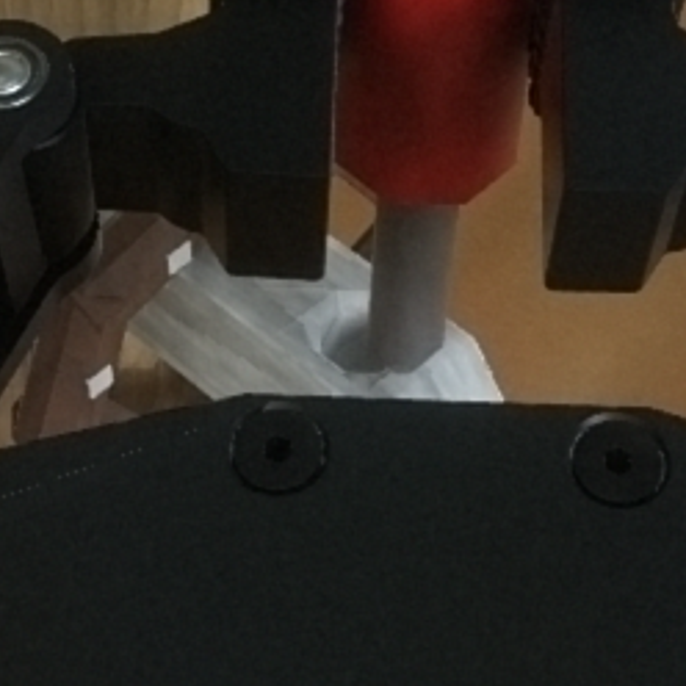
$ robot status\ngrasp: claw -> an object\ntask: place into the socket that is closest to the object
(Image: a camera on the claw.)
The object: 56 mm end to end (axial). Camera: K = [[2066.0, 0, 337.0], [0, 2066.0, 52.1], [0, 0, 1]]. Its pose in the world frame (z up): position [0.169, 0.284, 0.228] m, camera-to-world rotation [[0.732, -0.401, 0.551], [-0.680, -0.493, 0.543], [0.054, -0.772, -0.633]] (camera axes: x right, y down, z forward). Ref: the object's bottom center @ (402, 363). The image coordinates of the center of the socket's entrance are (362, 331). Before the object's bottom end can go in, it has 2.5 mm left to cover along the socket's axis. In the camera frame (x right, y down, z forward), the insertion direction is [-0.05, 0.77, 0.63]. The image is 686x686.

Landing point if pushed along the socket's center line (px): (400, 384)
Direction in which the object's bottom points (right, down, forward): [-0.03, 0.70, 0.71]
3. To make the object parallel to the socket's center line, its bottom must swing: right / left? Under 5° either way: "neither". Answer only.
neither
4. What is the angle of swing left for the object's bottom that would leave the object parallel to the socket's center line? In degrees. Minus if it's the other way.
0.7
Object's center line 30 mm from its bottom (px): (425, 112)
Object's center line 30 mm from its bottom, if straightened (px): (433, 83)
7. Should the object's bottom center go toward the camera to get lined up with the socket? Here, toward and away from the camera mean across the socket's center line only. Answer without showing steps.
No
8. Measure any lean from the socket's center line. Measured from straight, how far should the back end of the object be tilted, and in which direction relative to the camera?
6.1°, away from the camera
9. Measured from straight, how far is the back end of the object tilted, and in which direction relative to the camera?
6.1°, toward the camera
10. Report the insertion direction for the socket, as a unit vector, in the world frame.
[0.00, 0.00, -1.00]
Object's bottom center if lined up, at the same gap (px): (364, 310)
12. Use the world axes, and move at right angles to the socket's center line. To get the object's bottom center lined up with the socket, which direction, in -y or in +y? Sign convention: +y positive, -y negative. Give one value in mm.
6
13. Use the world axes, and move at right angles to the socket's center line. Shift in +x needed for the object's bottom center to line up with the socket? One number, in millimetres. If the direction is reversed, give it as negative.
2
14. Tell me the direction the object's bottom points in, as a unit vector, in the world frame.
[0.09, 0.06, -0.99]
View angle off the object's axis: 36.3°
